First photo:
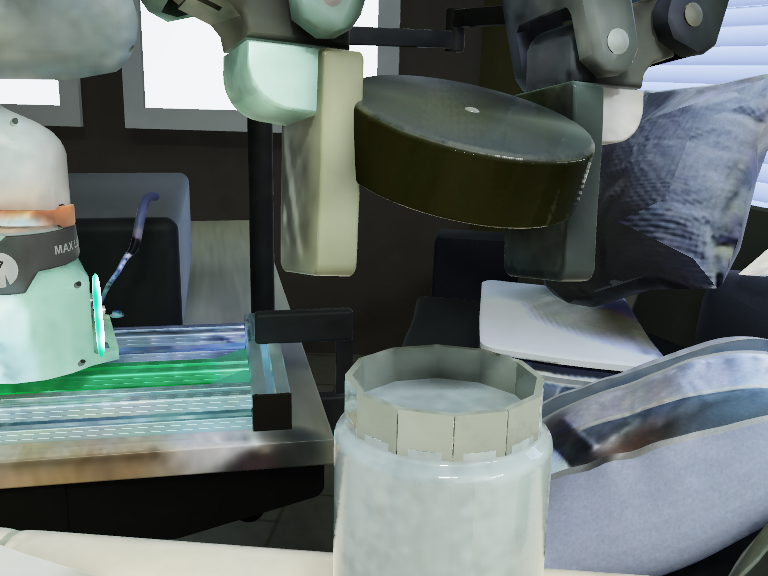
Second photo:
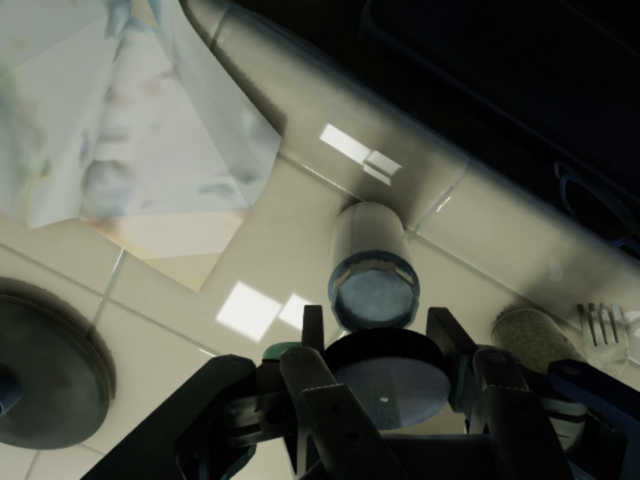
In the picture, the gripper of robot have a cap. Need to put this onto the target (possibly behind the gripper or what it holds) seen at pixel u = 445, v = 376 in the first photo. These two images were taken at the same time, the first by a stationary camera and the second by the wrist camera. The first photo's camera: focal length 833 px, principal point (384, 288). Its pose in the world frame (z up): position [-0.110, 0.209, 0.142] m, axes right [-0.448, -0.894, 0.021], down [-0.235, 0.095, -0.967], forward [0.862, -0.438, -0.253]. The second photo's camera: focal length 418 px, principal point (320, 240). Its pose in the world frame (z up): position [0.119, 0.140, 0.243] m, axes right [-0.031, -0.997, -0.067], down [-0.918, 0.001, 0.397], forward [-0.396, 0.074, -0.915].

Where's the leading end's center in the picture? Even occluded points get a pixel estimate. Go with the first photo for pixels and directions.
(455, 177)
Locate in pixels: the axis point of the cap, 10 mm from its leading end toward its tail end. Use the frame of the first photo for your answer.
(468, 123)
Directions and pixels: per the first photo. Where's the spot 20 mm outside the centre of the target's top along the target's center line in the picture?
(449, 275)
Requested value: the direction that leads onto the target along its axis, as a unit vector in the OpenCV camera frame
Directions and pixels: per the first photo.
[-0.02, 0.97, 0.25]
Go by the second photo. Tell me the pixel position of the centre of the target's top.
(374, 306)
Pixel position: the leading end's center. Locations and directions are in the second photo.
(380, 366)
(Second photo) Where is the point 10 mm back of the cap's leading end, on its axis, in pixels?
(383, 392)
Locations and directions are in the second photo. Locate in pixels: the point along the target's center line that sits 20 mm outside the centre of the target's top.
(377, 333)
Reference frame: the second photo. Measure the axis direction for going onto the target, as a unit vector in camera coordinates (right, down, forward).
[0.07, -0.40, 0.92]
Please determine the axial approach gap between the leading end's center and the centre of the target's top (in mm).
38 mm
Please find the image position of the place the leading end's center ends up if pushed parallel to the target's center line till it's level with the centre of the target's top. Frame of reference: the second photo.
(374, 307)
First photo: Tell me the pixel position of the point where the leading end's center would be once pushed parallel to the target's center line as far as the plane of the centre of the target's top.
(447, 377)
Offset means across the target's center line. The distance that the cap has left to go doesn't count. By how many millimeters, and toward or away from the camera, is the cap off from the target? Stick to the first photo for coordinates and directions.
1 mm toward the camera.
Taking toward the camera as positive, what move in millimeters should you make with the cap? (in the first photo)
-1 mm
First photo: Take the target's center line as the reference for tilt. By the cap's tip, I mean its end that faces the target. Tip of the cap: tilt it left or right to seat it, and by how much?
Right by 11°
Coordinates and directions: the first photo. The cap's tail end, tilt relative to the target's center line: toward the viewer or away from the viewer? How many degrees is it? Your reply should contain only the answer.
Toward, 11°
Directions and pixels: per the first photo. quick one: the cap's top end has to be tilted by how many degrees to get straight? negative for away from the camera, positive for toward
-11°
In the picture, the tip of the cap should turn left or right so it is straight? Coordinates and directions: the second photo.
right
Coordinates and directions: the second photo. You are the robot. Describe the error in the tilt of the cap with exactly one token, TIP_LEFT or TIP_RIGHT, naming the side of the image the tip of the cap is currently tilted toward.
TIP_LEFT
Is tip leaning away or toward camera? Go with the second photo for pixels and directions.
toward
